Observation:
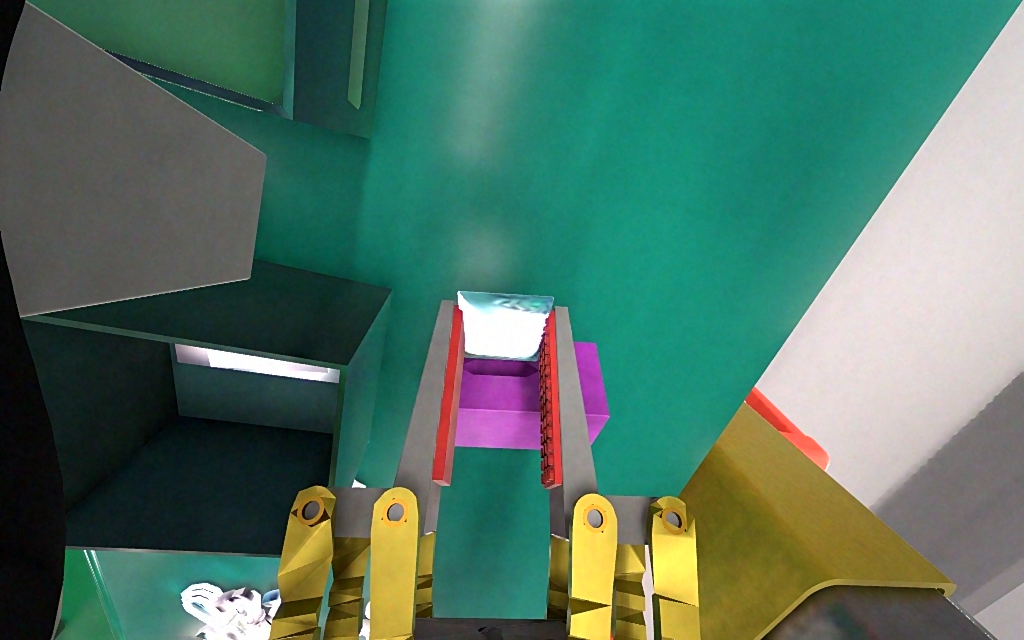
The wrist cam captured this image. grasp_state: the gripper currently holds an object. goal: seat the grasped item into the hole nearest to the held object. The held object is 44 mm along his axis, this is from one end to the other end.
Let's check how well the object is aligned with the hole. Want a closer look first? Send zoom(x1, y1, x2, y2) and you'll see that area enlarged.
zoom(420, 220, 590, 390)
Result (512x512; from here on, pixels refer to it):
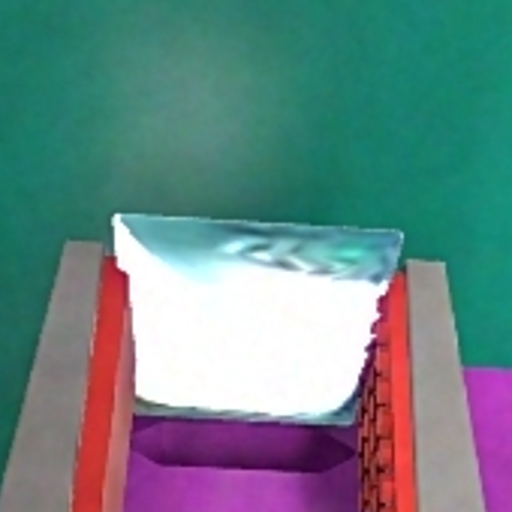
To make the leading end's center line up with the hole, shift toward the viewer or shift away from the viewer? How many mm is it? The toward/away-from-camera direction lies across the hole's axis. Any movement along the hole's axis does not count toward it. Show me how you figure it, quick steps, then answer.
Leading end at [243, 418], hole at [241, 447]
Gap along the axis ≈ 1.6 mm
Pushed straight in, it lands at [242, 424]
Its miss has a component of 22.9 px away from the viewer
Scale that way ≈ 5.77 px/mm
Offset = 22.9 / 5.77 = 4.0 mm
=> Toward, 4.0 mm
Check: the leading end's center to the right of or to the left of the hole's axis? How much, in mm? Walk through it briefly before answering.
Leading end at [243, 418], hole at [241, 447]
Gap along the axis ≈ 1.6 mm
Pushed straight in, it lands at [242, 424]
Its miss has a component of 0.1 px to the right
Scale that way ≈ 6.88 px/mm
Offset = 0.1 / 6.88 = 0.0 mm
=> 0.0 mm
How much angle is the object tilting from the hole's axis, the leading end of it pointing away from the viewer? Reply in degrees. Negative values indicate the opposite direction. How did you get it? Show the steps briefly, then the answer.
If it were straight, the object would be seen about 35° from end-on
It's seen about 29° from end-on
Its rear end leans 35 - 29 = 6° toward the viewer, so its leading end points away from the viewer
=> +6
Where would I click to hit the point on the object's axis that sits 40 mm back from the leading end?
[258, 247]
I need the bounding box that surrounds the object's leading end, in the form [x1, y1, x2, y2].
[132, 409, 352, 427]
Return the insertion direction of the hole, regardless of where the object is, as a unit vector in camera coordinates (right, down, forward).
[-0.07, 0.66, 0.75]
